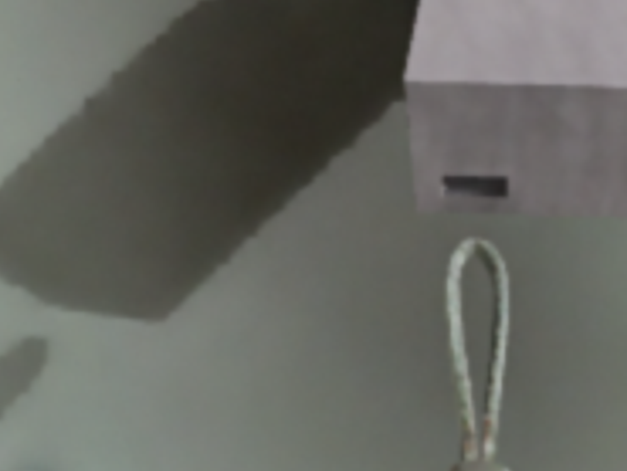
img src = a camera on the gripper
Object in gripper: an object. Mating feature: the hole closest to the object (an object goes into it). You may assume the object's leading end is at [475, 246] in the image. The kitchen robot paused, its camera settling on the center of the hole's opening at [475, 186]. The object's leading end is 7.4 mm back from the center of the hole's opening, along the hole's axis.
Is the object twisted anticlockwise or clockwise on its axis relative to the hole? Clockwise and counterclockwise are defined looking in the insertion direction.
clockwise
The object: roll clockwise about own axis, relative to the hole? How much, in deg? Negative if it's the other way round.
12.2
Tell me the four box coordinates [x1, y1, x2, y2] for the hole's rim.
[442, 175, 507, 197]
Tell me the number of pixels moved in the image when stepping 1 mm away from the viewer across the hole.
4.9
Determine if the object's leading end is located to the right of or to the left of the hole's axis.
right
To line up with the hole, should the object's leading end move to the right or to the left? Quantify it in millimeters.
1 mm left
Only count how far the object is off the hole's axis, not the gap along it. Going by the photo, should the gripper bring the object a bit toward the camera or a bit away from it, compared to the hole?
A bit toward the camera, 5 mm.
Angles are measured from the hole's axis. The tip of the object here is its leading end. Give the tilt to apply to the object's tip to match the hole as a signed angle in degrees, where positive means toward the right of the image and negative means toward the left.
+4.2°
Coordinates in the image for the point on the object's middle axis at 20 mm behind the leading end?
[476, 353]
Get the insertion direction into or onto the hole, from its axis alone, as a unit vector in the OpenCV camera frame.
[0.06, -0.72, 0.69]
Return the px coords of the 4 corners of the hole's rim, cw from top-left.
[442, 175], [507, 177], [507, 197], [443, 195]
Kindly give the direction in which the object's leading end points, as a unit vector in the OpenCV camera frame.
[-0.01, -0.72, 0.69]
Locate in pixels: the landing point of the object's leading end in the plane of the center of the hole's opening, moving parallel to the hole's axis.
[479, 211]
